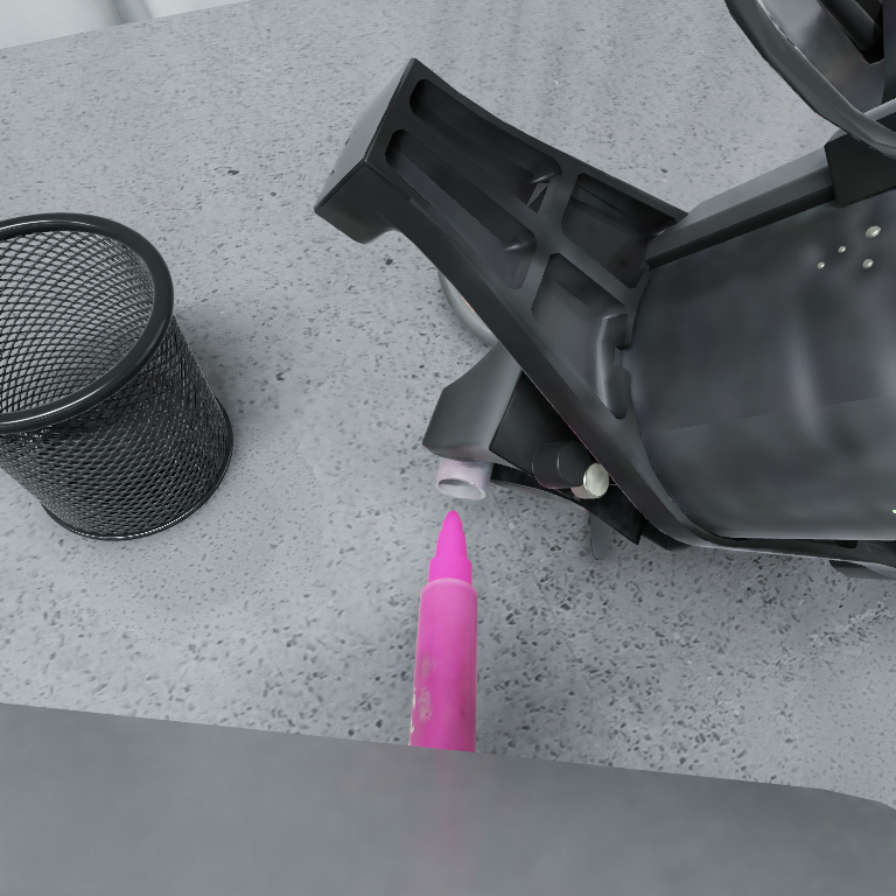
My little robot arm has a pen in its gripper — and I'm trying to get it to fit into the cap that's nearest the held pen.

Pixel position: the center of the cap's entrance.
(459, 488)
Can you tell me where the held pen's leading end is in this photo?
(452, 511)
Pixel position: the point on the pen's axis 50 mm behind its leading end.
(445, 687)
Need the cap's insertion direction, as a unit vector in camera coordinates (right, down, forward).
[0.24, -0.87, 0.44]
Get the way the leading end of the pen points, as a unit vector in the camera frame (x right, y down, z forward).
[0.04, -0.78, 0.62]
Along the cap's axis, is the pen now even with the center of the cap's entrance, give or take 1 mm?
No
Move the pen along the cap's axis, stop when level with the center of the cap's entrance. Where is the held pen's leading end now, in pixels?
(457, 491)
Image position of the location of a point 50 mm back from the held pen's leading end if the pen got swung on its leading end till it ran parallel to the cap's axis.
(406, 691)
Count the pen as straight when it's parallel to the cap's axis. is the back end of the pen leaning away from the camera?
no
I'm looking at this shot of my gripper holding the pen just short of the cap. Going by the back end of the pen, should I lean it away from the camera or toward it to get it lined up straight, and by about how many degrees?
Away from the camera, 13°
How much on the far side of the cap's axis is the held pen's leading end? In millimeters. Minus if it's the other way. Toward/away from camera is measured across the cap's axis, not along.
2
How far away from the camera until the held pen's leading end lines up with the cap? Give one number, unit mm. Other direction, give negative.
-2
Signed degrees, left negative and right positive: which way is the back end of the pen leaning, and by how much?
+10°
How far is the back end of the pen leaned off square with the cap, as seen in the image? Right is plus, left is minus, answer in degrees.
10°
